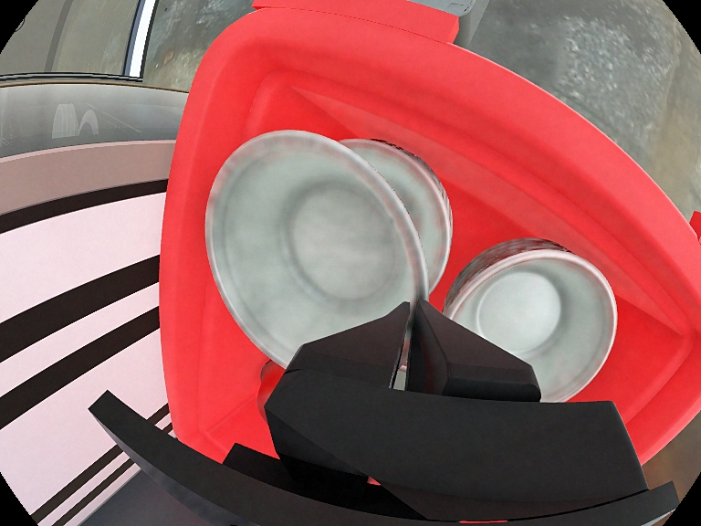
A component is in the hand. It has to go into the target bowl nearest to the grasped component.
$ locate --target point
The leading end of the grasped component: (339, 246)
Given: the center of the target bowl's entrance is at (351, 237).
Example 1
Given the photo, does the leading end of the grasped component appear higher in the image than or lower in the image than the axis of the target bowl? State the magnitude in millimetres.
0.3 mm higher
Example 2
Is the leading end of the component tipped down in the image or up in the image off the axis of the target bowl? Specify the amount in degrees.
4 deg up
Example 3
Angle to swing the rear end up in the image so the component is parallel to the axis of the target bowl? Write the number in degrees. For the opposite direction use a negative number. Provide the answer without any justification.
+4
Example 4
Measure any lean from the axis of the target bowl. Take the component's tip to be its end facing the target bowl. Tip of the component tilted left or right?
Right
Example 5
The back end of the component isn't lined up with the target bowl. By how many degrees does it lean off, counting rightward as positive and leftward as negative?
-8°
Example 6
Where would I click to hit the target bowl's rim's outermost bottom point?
(351, 316)
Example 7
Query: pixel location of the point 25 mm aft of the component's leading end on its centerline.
(318, 258)
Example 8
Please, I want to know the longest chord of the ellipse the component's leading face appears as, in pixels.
129
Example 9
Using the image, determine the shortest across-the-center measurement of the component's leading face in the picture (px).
106
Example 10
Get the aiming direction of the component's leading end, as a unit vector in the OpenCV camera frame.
[0.47, -0.35, 0.81]
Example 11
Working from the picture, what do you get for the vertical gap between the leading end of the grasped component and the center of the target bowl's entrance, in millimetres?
27.6
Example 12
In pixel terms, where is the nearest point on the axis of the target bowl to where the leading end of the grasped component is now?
(337, 246)
